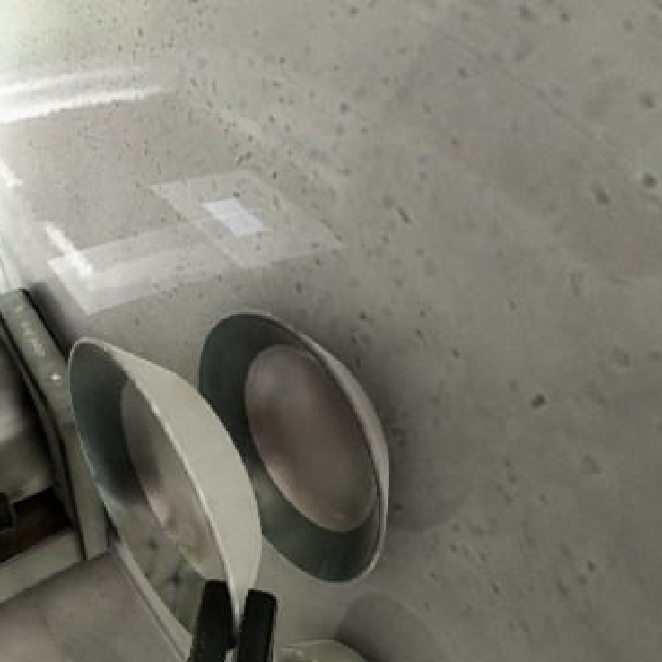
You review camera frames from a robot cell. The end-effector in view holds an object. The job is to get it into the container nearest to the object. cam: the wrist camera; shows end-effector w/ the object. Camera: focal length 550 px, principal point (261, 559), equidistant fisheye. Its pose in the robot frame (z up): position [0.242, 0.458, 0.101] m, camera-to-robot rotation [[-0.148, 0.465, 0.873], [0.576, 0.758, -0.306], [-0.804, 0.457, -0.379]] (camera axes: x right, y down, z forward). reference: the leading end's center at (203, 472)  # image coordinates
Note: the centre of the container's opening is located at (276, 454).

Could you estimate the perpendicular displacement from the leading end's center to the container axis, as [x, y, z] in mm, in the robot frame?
[8.8, -0.2, 0.0]
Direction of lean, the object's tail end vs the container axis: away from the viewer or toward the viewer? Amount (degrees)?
0°
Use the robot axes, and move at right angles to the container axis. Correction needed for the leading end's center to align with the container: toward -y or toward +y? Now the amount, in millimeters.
-y, 0.2 mm
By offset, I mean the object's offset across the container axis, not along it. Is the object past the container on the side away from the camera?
No
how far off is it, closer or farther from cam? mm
closer, 7.7 mm
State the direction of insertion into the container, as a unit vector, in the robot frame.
[0.00, 0.00, -1.00]
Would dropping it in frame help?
Yes
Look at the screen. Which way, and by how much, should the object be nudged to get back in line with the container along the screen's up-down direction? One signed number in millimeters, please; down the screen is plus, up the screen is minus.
+4.2 mm
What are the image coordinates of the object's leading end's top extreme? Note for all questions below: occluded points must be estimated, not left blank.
(159, 378)
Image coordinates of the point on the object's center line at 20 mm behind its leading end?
(138, 503)
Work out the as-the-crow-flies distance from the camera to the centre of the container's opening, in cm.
16.8 cm
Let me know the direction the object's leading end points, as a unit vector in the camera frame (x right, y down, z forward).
[0.81, -0.45, 0.38]
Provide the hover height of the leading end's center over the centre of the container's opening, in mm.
26.8 mm
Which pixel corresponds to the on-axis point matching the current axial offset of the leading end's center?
(201, 490)
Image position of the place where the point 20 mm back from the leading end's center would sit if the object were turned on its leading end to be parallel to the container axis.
(138, 503)
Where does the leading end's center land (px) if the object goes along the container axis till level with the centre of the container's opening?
(281, 436)
